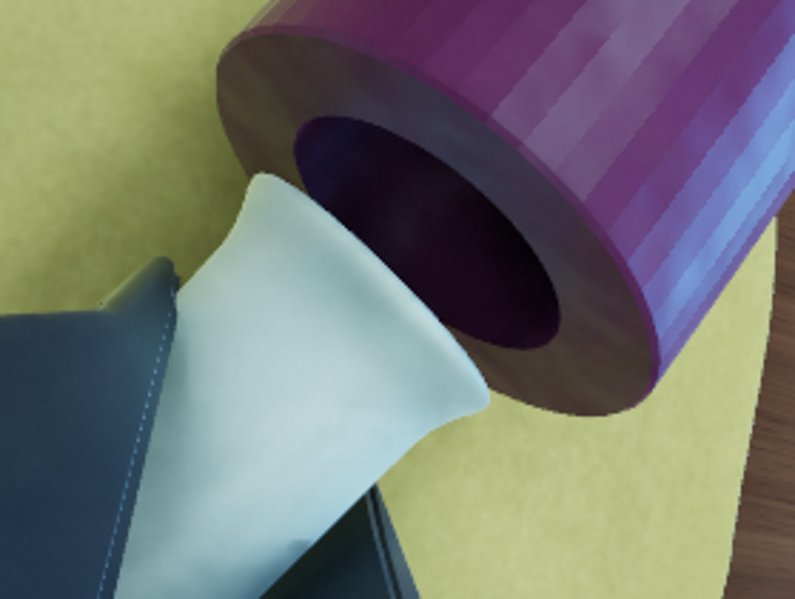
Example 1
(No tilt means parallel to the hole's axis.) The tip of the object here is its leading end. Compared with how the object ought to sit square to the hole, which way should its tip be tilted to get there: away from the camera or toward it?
Away from the camera

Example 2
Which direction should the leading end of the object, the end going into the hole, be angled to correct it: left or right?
left

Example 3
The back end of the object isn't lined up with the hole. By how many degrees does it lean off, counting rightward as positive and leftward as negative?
-5°

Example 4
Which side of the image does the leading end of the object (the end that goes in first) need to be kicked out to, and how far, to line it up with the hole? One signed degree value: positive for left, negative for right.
5°
